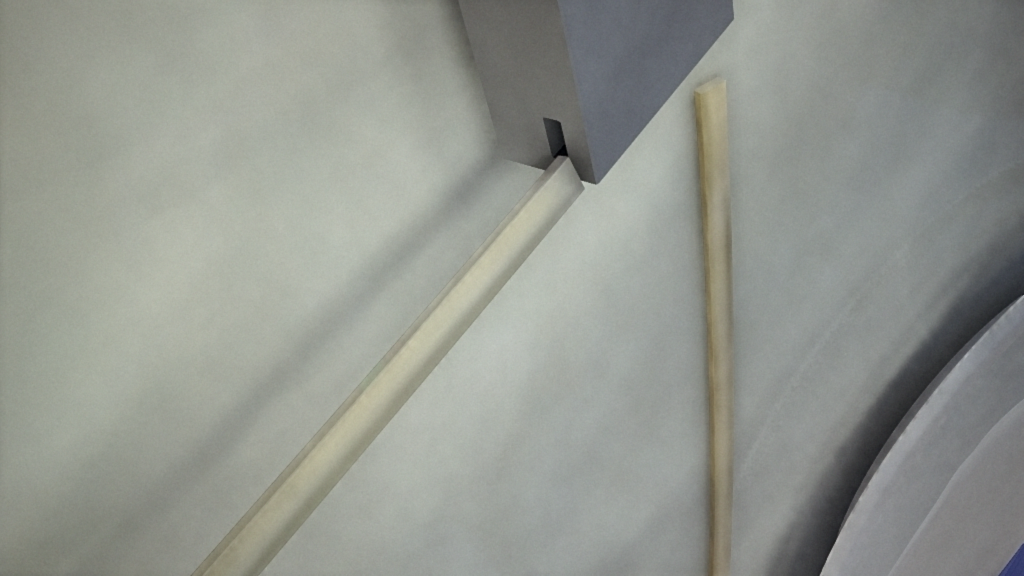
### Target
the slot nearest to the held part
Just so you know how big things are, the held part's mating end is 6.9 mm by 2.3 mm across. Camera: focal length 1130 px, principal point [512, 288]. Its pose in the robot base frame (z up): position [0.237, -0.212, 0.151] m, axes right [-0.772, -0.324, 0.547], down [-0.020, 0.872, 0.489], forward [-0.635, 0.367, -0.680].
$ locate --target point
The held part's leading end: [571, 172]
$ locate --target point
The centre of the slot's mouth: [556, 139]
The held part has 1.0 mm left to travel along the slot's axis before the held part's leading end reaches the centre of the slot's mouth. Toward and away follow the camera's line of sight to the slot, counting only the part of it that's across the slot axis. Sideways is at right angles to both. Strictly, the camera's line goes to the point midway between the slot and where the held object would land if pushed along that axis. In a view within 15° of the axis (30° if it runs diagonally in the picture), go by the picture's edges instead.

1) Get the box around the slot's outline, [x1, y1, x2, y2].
[542, 116, 569, 162]
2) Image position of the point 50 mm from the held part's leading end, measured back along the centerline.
[354, 420]
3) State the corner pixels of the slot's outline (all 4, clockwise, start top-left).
[542, 116], [560, 121], [569, 162], [552, 157]
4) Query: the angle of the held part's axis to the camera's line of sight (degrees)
59°
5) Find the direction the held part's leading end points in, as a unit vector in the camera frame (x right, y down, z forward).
[0.59, -0.69, 0.42]
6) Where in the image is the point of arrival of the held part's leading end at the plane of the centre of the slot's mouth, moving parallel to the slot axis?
[575, 168]
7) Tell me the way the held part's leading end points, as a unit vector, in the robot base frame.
[-0.71, -0.64, -0.30]
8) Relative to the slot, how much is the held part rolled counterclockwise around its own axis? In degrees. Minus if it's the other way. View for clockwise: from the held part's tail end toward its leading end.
14
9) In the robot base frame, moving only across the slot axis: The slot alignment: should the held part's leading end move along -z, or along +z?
-z
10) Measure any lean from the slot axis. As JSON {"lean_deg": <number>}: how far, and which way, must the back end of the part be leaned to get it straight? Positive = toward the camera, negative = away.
{"lean_deg": 5}
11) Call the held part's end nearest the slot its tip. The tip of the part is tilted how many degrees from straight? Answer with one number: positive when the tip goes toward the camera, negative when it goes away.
+5°
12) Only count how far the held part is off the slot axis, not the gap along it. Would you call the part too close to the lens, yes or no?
No
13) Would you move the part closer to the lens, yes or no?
Yes
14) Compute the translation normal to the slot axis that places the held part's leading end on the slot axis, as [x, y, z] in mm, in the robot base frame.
[3.7, -3.3, -2.1]
